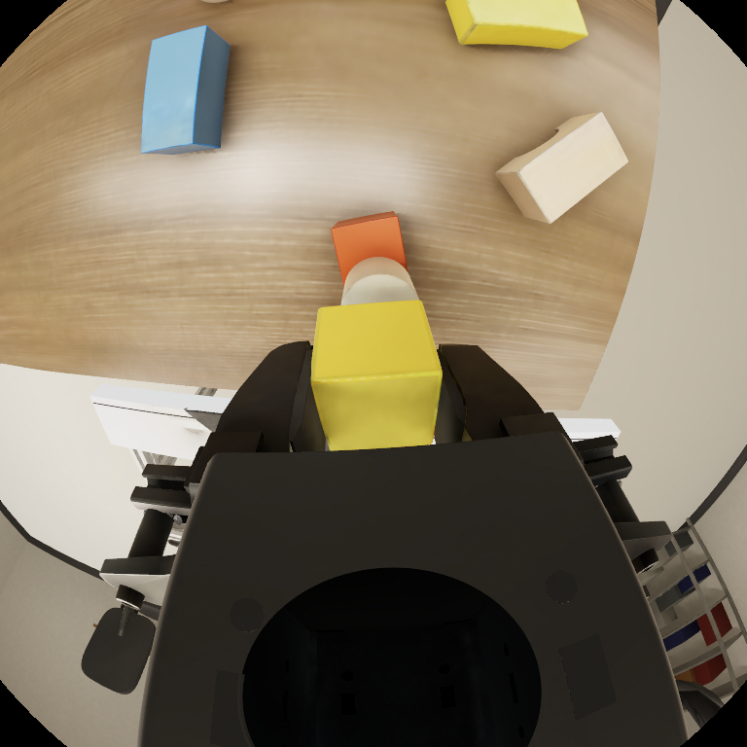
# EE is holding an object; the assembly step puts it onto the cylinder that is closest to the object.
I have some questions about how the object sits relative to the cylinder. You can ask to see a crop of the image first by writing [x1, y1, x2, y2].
[280, 210, 500, 430]
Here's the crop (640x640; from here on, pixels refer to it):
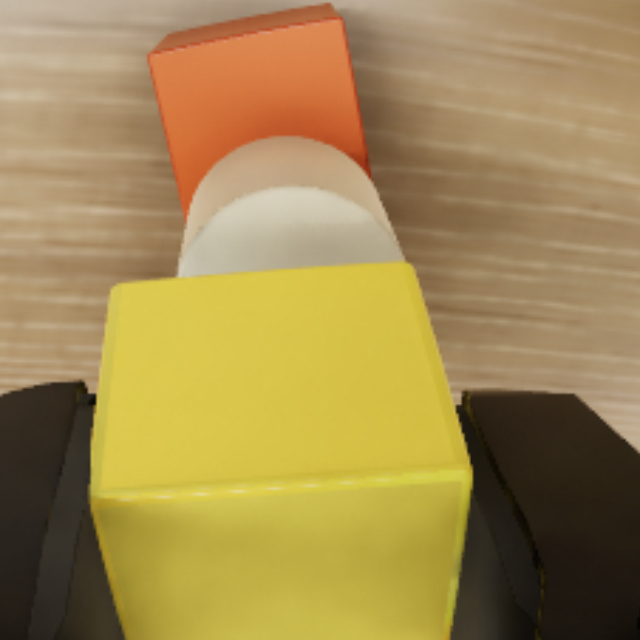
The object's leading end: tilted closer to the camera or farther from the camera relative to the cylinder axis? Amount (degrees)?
13 degrees closer
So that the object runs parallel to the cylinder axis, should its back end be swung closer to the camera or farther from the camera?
closer
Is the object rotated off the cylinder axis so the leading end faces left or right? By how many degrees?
1 degree left
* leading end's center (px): [270, 384]
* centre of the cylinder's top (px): [292, 302]
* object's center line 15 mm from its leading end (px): [277, 486]
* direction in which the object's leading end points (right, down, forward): [-0.05, -0.71, 0.71]
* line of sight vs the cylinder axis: 22 degrees
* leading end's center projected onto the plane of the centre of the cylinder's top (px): [268, 307]
